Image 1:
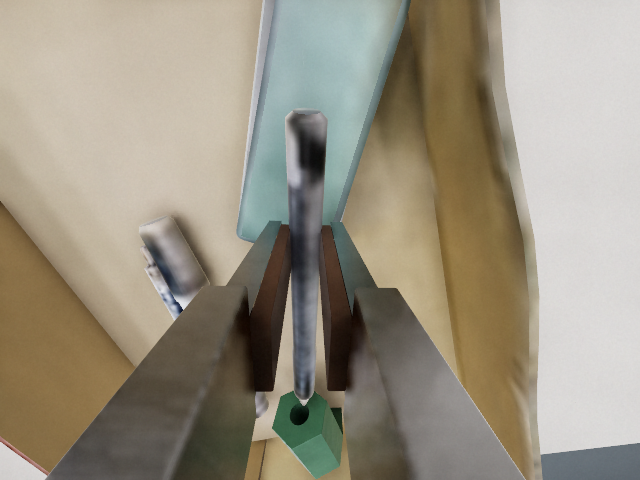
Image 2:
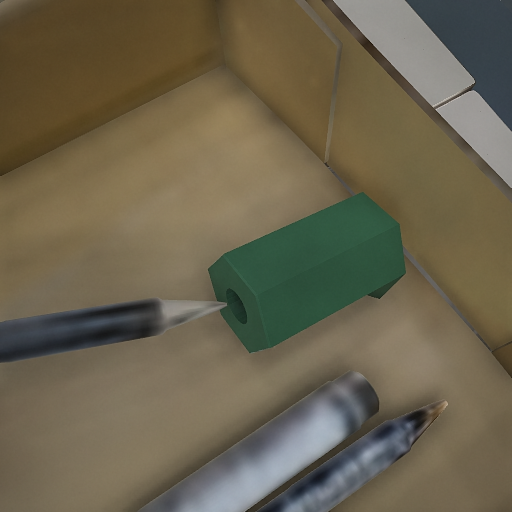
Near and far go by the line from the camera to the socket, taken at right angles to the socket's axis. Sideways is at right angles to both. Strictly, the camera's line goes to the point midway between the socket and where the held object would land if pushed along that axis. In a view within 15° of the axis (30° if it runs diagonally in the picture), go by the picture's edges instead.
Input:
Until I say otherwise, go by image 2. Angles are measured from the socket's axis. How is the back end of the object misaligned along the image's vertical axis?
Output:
Tilted up
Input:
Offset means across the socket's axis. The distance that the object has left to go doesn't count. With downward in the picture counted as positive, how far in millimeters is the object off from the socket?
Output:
-1.9 mm
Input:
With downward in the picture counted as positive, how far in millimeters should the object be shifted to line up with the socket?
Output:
+1.9 mm
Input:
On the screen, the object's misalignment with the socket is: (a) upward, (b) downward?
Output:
(a) upward
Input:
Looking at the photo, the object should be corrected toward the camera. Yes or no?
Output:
Yes
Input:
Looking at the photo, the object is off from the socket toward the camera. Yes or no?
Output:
No
